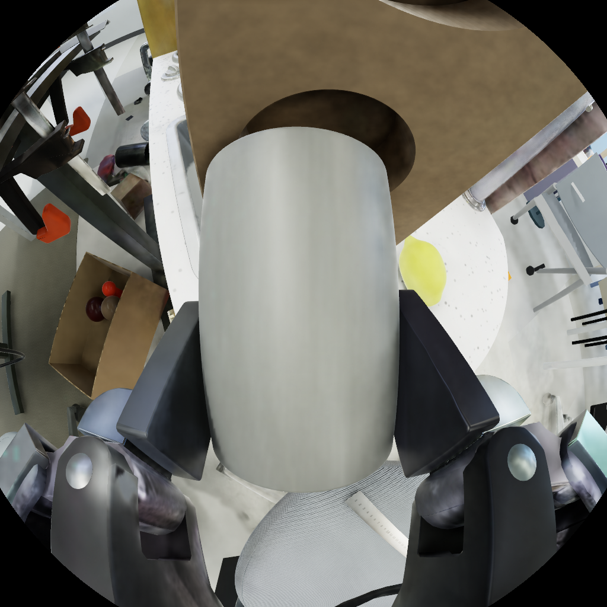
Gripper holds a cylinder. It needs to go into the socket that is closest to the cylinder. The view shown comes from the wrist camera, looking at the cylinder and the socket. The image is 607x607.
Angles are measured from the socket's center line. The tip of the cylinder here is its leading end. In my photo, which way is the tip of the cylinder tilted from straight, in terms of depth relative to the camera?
Toward the camera
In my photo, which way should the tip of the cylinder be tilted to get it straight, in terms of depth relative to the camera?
Away from the camera
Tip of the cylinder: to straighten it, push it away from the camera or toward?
Away
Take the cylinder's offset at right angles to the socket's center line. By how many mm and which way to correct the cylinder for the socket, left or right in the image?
8 mm right
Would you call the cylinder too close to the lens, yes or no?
No
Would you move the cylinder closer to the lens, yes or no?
Yes
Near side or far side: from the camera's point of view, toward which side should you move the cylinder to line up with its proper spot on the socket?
Near side
